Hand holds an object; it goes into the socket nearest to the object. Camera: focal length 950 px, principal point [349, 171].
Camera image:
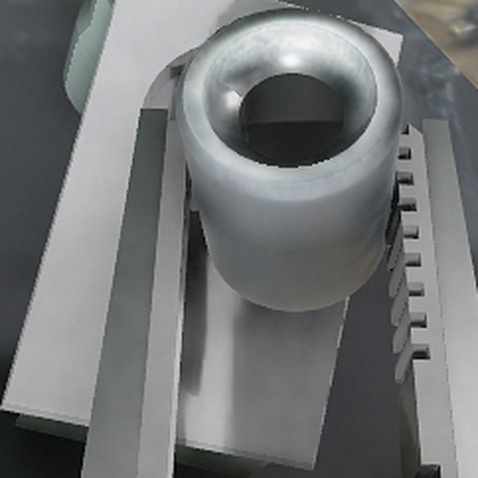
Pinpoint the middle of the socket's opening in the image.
[232, 129]
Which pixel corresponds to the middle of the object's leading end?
[296, 226]
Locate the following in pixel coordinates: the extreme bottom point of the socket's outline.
[230, 219]
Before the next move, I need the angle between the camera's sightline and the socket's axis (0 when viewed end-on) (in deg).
14
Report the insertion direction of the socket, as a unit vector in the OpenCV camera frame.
[-0.20, 0.18, 0.96]
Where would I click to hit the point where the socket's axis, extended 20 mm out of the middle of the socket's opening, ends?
[243, 97]
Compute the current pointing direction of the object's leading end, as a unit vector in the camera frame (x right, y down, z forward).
[-0.03, 0.50, 0.86]
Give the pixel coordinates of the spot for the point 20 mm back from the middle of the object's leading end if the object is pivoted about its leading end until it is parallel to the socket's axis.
[319, 206]
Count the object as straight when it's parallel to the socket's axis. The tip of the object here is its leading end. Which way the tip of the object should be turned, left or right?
It should be turned to the left.
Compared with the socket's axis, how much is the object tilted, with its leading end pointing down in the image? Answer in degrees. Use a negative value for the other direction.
+20
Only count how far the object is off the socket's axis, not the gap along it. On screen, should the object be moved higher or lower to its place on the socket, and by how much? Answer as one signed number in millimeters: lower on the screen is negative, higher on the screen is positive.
+16.6 mm
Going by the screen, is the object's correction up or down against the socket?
The correction is up on the screen.
